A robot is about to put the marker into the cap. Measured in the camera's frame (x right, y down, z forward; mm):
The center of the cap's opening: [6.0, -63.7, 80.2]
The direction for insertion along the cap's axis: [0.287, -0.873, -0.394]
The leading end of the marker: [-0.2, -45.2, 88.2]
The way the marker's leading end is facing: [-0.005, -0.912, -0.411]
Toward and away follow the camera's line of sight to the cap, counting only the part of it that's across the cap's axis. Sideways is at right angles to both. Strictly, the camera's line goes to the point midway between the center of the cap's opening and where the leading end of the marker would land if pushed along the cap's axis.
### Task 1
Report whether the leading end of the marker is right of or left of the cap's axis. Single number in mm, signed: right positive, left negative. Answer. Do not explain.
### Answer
-0.1
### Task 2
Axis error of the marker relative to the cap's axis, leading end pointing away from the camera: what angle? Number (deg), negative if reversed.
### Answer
0
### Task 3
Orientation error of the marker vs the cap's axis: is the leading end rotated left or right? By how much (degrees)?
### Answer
left, 17°
